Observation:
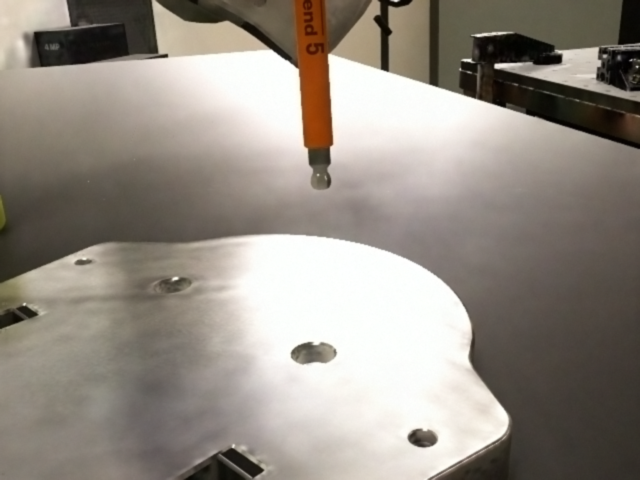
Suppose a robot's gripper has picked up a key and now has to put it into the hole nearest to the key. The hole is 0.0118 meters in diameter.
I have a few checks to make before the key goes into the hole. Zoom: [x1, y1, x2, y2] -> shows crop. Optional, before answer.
[180, 10, 560, 390]
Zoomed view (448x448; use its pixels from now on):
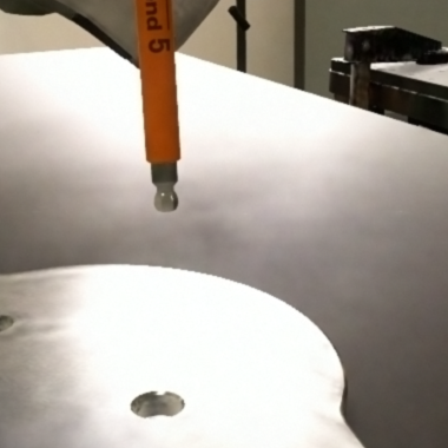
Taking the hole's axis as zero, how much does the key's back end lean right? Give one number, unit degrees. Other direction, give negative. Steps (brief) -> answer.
Lower end at (166, 210)
30 mm back along its center line: (158, 73)
If it were straight, that would be at (160, 74)
The difference has a component of 1.9 px left
At about 4.7 px/mm, that's 1.9 / 4.7 = 0.4 mm
Its back end leans asin(0.4 / 30) = 1° that way, so its lower end points right
Answer: -1
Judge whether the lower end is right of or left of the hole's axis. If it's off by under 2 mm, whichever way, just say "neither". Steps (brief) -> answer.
Lower end at (166, 210), hole at (157, 404)
Gap along the axis ≈ 46.3 mm
Pushed straight in, it lands at (174, 391)
Its miss has a component of 18.0 px right
Scale that way ≈ 4.14 px/mm
Offset = 18.0 / 4.14 = 4.3 mm
Answer: right
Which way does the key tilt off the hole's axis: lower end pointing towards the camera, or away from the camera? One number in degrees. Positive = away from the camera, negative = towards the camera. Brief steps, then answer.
If it were straight, the key would be seen about 73° from end-on
It's seen about 78° from end-on
Its back end leans 78 - 73 = 5° away from the camera, so its lower end points towards the camera
Answer: -5
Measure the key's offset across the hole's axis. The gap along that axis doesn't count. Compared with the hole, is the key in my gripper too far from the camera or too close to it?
It's too far from the camera.
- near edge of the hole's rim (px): (157, 418)
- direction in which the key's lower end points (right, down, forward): [0.06, 0.96, 0.28]
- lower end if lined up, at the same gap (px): (147, 219)
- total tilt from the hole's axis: 5°
